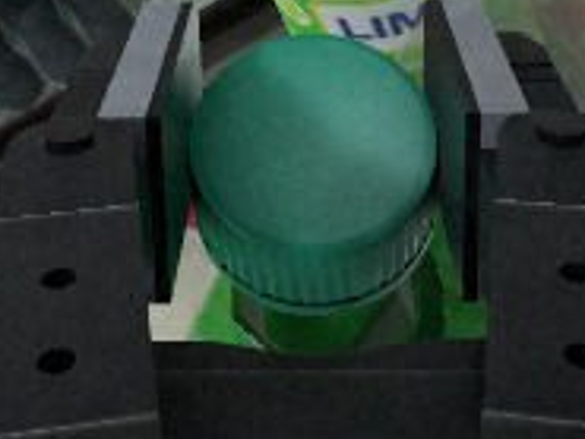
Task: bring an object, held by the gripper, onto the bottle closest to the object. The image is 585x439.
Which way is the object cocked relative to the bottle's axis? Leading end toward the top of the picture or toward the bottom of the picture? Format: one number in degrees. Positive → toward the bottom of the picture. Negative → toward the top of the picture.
+1.2
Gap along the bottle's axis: 19.0 mm
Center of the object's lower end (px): [314, 196]

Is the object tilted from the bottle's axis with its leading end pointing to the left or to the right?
Left

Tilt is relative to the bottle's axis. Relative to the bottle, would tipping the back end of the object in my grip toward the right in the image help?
No
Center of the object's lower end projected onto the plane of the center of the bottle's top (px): [347, 251]

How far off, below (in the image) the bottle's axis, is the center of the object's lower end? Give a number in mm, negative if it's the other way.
-2.3

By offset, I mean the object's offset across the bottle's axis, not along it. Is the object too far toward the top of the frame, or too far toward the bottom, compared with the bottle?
Too far toward the top
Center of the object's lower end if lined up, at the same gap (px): [276, 217]
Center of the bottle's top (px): [312, 271]

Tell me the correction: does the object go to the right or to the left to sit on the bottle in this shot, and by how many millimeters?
To the left, 5.2 millimeters
